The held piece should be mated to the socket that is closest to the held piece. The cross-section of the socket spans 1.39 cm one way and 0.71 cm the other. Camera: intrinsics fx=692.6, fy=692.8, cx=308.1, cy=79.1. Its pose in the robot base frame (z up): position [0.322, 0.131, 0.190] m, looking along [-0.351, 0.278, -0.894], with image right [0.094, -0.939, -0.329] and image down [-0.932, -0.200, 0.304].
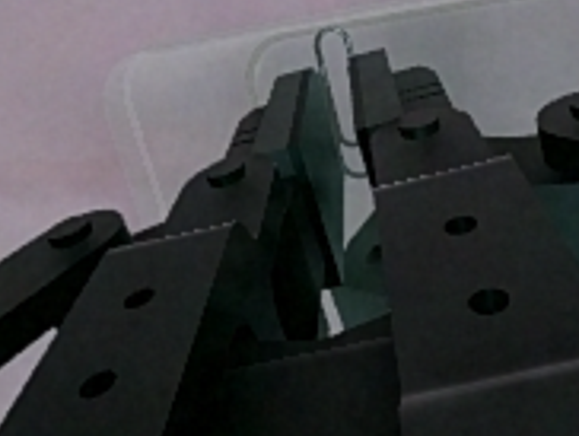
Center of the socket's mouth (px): (401, 250)
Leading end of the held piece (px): (364, 178)
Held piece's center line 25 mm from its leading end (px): (330, 45)
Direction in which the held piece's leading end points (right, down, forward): [0.25, 0.97, -0.01]
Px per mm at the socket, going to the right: 5.3
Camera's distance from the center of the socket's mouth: 13.6 cm
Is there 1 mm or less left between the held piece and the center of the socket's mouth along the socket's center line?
No
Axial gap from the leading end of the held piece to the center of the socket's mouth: 16.5 mm
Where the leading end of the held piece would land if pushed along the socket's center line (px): (391, 257)
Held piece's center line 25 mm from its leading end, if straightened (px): (320, 50)
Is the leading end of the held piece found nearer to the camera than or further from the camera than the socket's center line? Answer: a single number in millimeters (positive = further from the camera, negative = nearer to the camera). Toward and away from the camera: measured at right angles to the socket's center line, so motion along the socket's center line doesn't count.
-1.6
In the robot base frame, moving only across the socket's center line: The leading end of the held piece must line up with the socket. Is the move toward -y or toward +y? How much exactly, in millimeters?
-y, 1.2 mm
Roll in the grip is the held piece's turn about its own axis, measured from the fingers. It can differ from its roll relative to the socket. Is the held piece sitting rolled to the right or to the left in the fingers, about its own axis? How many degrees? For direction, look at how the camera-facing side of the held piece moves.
Hard to tell from this view: probably between 12° right and 46° right. A closer look or another angle would help.
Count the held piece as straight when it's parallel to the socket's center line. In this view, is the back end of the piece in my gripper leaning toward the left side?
No
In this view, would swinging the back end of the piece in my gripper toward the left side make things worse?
No
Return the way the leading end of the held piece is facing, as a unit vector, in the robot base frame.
[-0.87, -0.43, 0.23]
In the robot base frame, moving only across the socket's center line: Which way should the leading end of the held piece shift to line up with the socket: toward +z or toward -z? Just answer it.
-z
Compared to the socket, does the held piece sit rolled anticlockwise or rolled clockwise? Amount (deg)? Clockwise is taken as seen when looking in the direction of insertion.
Can't tell exactly from this view: probably between 28° anticlockwise and 63° anticlockwise. A closer look or another angle would help.
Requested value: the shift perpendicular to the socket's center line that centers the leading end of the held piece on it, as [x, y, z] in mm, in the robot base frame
[0.6, -1.2, -2.3]
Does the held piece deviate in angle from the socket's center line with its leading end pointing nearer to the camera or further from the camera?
Nearer
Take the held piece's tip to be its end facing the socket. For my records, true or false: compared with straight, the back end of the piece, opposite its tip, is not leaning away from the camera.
False
